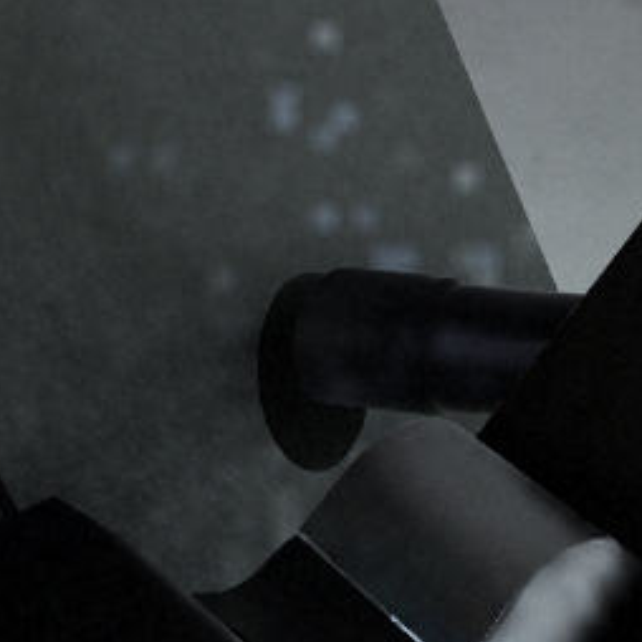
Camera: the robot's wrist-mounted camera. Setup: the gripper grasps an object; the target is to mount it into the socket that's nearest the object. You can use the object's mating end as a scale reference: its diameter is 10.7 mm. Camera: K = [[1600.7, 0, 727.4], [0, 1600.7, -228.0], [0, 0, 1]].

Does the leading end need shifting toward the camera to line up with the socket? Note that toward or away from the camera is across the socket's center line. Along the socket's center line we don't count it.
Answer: No
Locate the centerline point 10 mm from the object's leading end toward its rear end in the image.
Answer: (433, 344)
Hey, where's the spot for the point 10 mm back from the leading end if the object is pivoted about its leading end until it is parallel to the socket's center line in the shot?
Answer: (433, 314)
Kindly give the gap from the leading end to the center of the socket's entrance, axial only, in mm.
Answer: 2.9 mm
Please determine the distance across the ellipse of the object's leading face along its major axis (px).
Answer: 136 px
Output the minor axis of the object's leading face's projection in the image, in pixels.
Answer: 73 px
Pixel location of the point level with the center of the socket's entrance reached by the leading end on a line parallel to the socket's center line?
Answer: (302, 338)
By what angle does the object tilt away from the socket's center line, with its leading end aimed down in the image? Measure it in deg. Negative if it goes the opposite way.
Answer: -13
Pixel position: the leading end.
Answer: (330, 333)
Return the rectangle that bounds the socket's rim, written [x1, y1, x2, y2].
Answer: [256, 272, 370, 472]
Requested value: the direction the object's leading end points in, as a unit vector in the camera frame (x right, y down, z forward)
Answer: [-0.93, 0.04, 0.37]
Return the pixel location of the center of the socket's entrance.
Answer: (316, 369)
